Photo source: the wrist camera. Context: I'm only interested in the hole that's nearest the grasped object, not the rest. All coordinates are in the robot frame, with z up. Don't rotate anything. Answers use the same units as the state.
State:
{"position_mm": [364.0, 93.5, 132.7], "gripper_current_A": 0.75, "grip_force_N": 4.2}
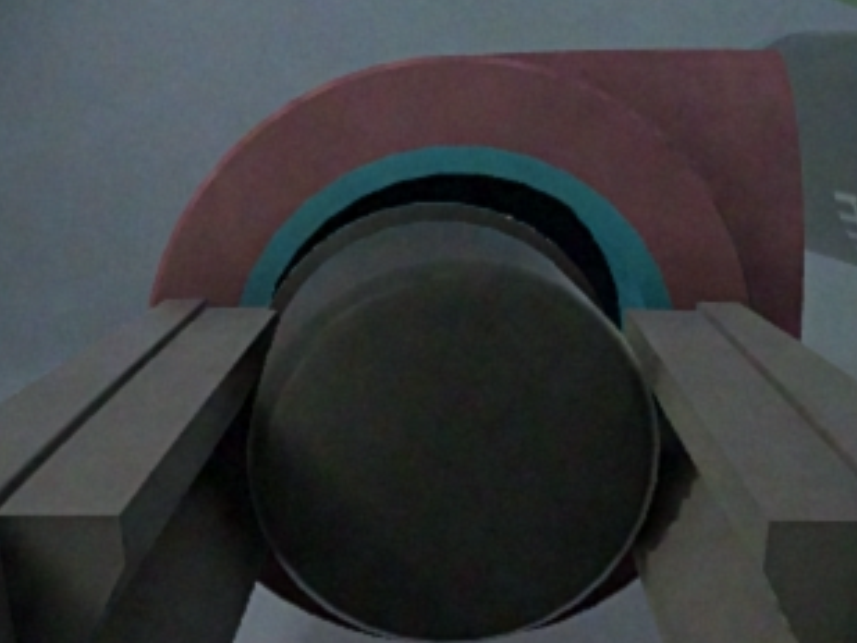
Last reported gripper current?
0.75 A
